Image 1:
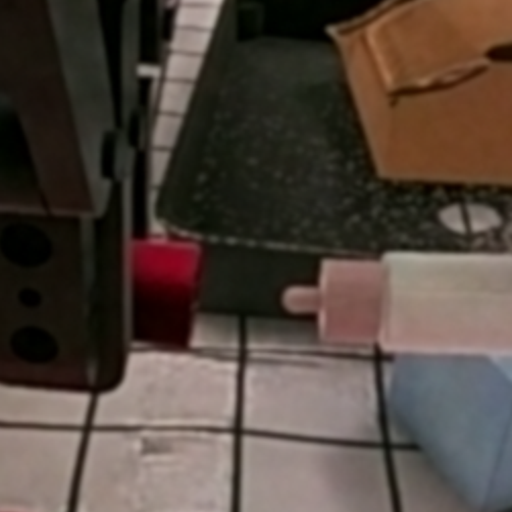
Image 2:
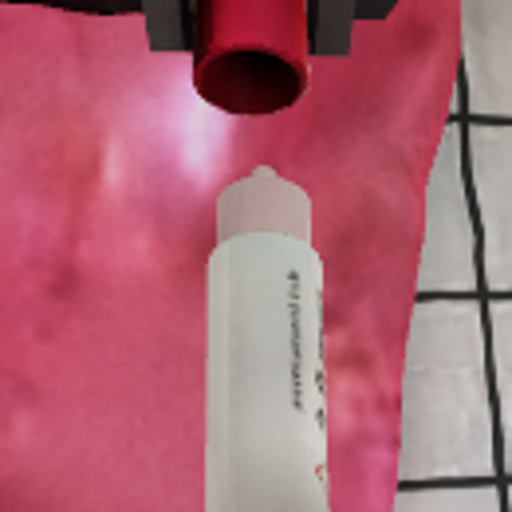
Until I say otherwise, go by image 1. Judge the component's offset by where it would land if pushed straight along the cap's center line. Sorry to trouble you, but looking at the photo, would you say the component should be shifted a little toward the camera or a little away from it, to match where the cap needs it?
toward

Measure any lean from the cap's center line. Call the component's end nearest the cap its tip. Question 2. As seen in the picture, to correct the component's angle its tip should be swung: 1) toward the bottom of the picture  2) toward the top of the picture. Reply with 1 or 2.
2

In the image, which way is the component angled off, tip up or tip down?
Tip down

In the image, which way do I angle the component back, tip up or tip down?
Tip up

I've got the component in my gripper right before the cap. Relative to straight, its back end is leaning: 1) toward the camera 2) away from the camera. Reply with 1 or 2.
1

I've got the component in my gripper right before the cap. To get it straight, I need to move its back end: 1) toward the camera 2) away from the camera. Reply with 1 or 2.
2

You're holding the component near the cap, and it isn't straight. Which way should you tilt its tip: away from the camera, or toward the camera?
toward

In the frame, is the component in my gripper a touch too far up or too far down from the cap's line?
up

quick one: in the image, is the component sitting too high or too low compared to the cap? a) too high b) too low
a
